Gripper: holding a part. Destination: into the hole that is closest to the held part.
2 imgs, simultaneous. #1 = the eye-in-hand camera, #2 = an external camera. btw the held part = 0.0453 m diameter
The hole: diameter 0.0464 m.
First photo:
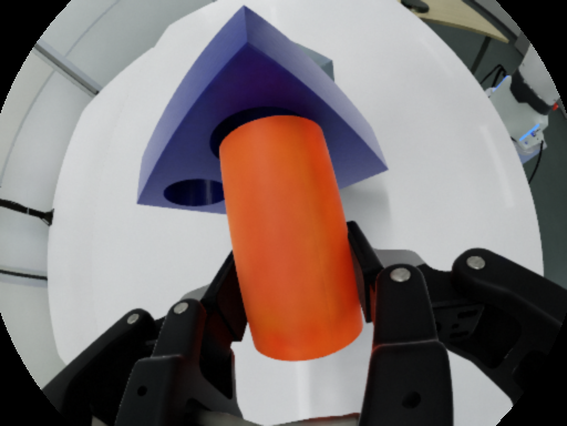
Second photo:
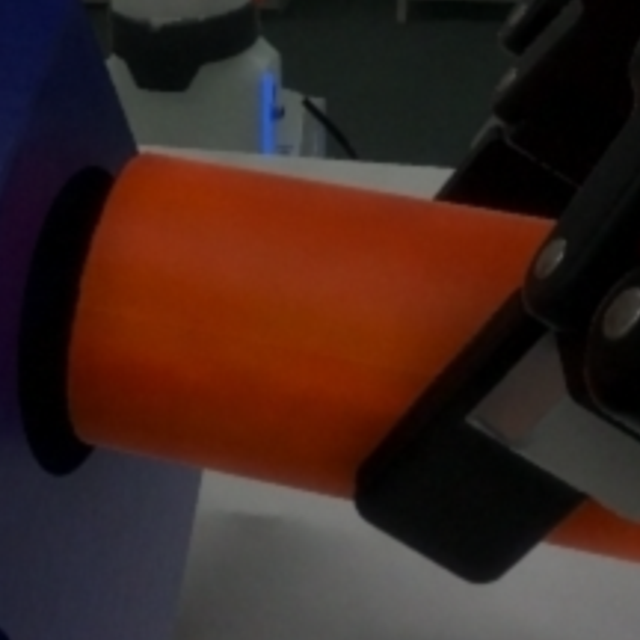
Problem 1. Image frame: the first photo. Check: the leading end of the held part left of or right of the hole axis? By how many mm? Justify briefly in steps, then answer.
Leading end at (271, 145), hole at (261, 142)
Gap along the axis ≈ 4.0 mm
Pushed straight in, it lands at (270, 138)
Its miss has a component of 9.9 px right
Scale that way ≈ 2.23 px/mm
Offset = 9.9 / 2.23 = 4.4 mm
=> 4.4 mm right

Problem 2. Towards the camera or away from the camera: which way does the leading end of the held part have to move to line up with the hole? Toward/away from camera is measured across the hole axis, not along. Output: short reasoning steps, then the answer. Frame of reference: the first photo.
The first photo: leading end at (271, 145), hole at (261, 142)
The second photo: leading end at (120, 293), hole at (85, 316)
Let g be the gap along the axis, d the offset away from the first photo's camera, and s the offset to the right in the first photo
s ≈ 4.4 mm
In the first photo it looks 1.8 mm out along the axis: 0.81 g + 0.58 d - 0.02 s = 1.8
In the second photo it looks -3.9 mm across the axis (down is positive): 0.92 d - 0.39 s = -3.9
Solving: g = 4.0 mm, d = -2.4 mm
=> Away

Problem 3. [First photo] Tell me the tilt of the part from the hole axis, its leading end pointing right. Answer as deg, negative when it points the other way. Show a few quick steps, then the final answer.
Leading end at (271, 145)
50 mm back along its center line: (294, 262)
If it were straight, that would be at (291, 263)
The difference has a component of 4.3 px right
At about 2.65 px/mm, that's 4.3 / 2.65 = 1.6 mm
Its tail end leans asin(1.6 / 50) = 2° that way, so its leading end points left
=> -2

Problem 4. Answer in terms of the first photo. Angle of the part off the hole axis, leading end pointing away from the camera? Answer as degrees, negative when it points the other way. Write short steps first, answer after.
If it were straight, the part would be seen about 56° from end-on
It's seen about 63° from end-on
Its tail end leans 63 - 56 = 7° away from the camera, so its leading end points towards the camera
=> -7
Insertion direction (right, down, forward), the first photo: [-0.16, -0.95, 0.26]
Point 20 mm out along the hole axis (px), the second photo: (212, 327)
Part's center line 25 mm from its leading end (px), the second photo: (276, 323)
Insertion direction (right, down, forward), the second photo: [-0.98, -0.05, 0.20]
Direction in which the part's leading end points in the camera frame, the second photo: [-0.98, -0.16, 0.14]
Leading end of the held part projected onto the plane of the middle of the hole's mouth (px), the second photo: (95, 291)
